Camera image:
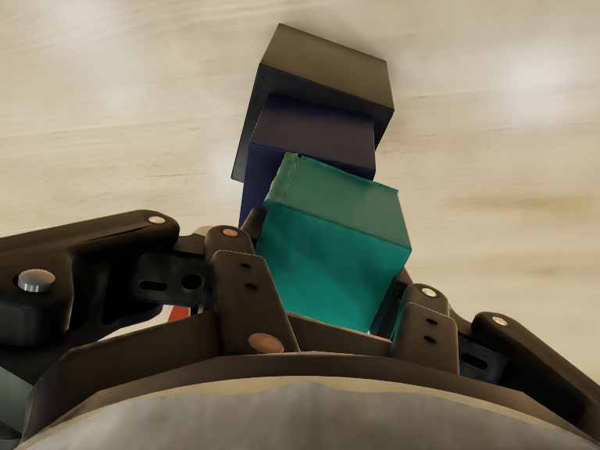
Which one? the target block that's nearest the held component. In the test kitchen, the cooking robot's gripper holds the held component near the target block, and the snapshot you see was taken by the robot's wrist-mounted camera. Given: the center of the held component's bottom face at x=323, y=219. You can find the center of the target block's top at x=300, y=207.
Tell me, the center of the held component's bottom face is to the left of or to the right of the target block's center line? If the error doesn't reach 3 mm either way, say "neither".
right
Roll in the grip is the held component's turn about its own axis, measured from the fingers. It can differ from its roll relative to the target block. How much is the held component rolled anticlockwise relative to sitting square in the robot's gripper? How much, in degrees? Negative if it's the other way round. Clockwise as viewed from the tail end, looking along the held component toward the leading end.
-3
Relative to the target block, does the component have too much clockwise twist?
Yes.
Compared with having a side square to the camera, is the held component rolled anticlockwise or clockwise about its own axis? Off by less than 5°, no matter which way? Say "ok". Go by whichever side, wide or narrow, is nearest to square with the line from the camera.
clockwise
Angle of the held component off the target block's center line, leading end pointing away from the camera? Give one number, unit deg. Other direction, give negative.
12
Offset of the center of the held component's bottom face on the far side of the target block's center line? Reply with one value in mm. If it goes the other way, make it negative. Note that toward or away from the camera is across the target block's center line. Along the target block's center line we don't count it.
0.2
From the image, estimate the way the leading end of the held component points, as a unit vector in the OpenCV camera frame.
[0.09, -0.45, 0.89]
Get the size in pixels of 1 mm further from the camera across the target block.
1.9
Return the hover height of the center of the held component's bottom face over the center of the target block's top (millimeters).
5.3 mm
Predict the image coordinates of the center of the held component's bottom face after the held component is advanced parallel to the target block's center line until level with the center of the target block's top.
x=324, y=211
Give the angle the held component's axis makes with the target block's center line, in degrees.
12°
